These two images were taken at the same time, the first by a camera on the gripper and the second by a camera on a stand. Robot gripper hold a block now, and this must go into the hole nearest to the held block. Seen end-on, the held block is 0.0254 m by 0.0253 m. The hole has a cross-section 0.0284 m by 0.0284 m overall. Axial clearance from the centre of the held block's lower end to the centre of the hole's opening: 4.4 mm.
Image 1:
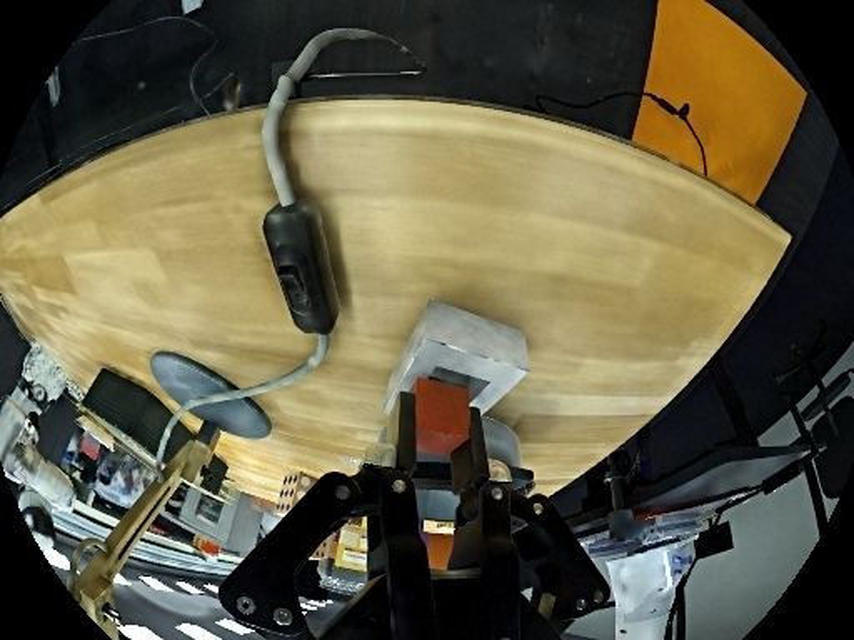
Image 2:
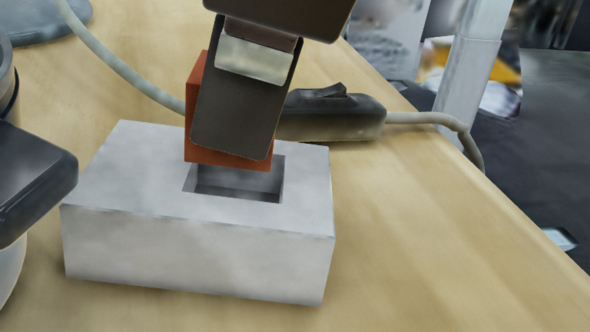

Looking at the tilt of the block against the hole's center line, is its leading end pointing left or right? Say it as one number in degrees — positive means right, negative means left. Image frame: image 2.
+1
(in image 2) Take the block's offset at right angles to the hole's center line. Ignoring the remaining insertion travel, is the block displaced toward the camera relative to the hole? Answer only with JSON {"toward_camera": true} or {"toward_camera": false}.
{"toward_camera": false}
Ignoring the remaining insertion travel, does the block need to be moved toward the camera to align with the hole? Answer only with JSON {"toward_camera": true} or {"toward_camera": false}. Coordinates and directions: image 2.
{"toward_camera": true}
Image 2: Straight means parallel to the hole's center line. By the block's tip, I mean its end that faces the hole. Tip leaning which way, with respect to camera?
Away from the camera.
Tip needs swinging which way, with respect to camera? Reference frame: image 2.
Toward the camera.
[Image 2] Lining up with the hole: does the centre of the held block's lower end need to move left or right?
right
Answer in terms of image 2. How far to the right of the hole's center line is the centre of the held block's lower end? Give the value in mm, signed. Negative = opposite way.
-2.3
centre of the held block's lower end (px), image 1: (434, 395)
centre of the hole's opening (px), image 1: (451, 389)
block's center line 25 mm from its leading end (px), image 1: (432, 443)
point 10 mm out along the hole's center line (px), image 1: (450, 406)
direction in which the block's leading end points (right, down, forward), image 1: [0.05, -0.71, 0.70]
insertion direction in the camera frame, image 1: [0.09, -0.69, 0.72]
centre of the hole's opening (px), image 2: (237, 172)
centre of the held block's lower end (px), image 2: (232, 145)
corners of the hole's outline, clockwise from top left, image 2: (198, 144), (285, 155), (282, 204), (181, 191)
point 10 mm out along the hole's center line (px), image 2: (240, 143)
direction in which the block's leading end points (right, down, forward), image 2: [-0.13, 0.83, 0.54]
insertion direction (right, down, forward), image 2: [-0.14, 0.86, 0.50]
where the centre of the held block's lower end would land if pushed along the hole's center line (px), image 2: (231, 158)
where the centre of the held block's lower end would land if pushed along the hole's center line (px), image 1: (434, 388)
